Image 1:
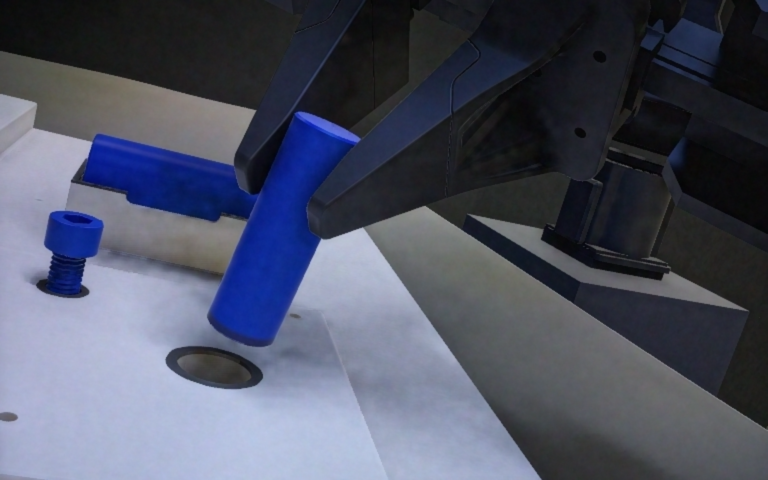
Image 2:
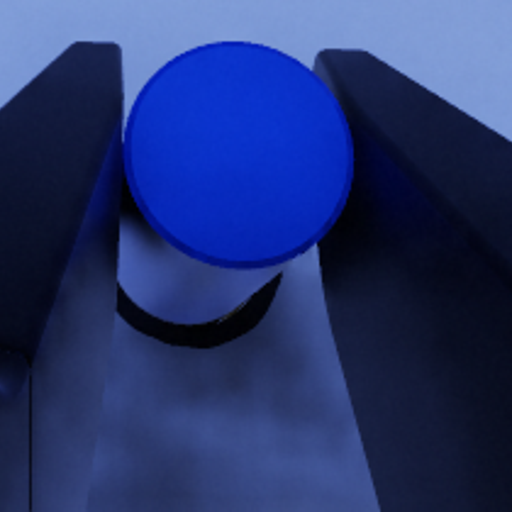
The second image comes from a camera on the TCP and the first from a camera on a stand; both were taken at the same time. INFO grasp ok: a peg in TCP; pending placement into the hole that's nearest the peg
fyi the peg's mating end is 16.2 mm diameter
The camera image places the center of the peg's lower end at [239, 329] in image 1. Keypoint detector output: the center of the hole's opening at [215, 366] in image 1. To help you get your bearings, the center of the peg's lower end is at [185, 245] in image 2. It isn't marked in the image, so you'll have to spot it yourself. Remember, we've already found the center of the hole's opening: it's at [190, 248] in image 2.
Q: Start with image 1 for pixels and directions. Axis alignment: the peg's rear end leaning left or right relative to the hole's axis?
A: Right

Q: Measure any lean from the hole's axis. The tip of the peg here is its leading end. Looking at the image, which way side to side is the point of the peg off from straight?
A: Left

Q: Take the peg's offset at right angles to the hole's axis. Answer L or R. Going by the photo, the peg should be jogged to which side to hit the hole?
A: L

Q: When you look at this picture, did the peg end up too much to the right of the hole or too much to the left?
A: right

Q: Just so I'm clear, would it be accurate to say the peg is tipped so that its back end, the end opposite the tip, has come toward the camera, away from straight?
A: Yes

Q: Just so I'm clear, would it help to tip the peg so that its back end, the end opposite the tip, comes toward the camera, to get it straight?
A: No
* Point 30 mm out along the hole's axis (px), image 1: [246, 242]
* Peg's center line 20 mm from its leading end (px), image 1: [275, 250]
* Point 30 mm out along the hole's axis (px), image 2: [264, 190]
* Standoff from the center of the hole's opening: 10.2 mm
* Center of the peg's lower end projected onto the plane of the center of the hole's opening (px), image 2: [165, 261]
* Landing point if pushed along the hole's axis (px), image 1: [229, 370]

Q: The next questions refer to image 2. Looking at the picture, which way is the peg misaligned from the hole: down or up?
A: Down

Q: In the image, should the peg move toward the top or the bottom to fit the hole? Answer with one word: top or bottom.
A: top
